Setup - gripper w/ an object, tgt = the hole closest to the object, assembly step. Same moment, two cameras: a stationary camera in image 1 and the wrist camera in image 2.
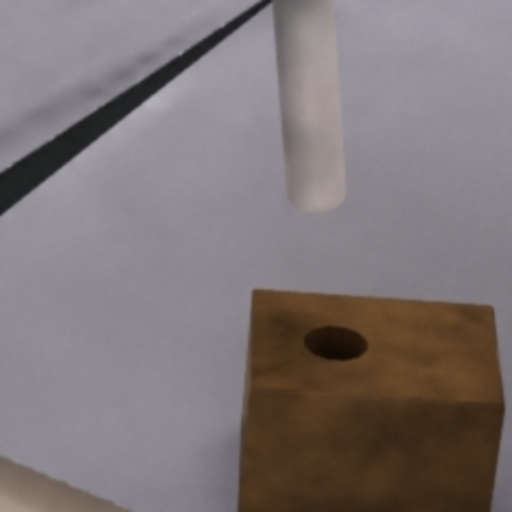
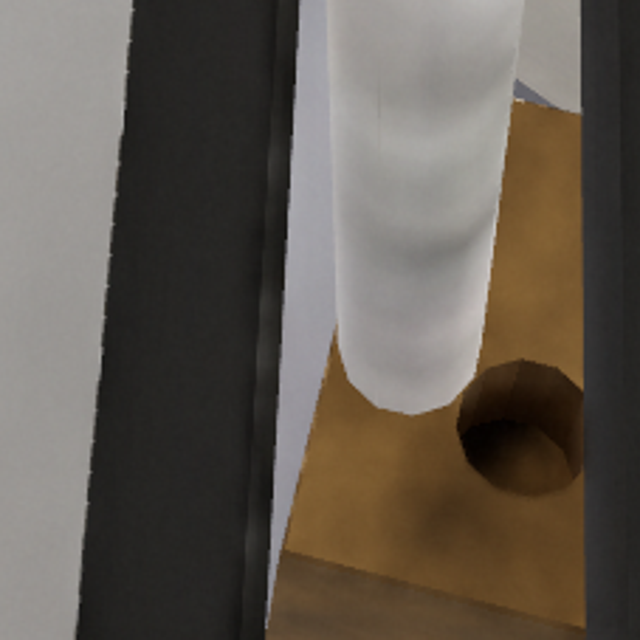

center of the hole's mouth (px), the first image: [335, 343]
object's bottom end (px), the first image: [317, 203]
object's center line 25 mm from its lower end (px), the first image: [304, 27]
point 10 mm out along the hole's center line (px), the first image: [342, 278]
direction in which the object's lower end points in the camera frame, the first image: [0.06, 0.88, 0.47]
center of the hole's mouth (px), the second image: [526, 427]
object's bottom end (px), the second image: [409, 349]
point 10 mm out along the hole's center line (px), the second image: [547, 365]
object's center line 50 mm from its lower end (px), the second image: [423, 43]
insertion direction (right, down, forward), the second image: [-0.06, 0.59, 0.80]
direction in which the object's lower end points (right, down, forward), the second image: [0.02, 0.48, 0.87]
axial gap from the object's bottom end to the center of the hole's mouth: 16.5 mm
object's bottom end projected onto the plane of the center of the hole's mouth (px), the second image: [384, 454]
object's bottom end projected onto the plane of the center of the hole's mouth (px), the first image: [306, 309]
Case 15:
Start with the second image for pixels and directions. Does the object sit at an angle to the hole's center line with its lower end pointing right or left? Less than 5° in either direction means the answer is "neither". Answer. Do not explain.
neither
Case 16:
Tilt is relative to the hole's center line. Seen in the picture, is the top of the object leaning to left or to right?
left
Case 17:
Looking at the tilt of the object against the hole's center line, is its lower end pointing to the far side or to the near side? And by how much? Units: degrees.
far side, 8.6°
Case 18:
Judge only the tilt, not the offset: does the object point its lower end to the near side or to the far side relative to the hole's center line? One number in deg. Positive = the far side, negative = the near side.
8.6
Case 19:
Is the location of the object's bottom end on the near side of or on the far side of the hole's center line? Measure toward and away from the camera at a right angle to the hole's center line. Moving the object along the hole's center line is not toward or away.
near side
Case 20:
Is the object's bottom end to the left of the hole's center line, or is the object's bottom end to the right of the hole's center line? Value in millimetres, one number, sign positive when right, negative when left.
-7.8
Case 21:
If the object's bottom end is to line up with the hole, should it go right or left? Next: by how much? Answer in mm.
right, 7.8 mm
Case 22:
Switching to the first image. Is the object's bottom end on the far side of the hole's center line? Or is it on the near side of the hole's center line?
far side
